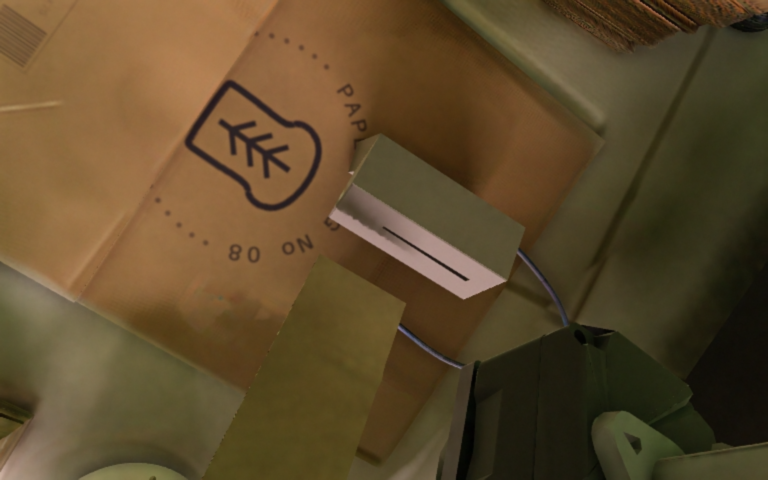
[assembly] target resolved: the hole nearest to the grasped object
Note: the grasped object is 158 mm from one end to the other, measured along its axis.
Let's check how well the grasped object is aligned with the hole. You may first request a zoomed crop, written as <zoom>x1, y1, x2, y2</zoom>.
<zoom>170, 10, 640, 480</zoom>
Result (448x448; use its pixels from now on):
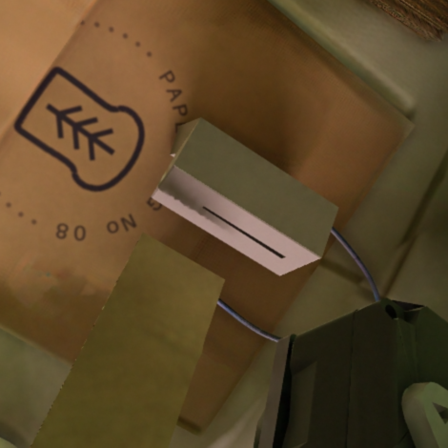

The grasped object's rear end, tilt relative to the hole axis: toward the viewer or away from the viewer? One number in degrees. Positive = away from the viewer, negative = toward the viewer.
-15

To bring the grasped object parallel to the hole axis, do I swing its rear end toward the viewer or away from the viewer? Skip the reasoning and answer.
Away

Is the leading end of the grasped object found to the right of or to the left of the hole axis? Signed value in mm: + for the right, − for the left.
-20.6

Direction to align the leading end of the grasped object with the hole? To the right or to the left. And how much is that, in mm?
Right, 20.6 mm

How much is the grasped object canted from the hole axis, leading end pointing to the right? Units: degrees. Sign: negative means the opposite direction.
-4

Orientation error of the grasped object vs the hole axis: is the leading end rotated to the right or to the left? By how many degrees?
Left, 4 degrees

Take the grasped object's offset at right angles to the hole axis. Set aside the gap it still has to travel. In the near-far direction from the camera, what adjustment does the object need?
Move it nearer the camera.

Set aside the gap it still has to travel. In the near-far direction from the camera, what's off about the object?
It's too far from the camera.
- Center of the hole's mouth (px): (243, 233)
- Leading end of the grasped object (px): (184, 256)
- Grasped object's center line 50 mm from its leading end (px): (145, 350)
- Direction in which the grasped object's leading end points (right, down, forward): [0.28, -0.68, 0.68]
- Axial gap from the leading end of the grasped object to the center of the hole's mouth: 22.5 mm
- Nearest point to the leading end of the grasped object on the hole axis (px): (226, 272)
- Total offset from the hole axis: 21.0 mm
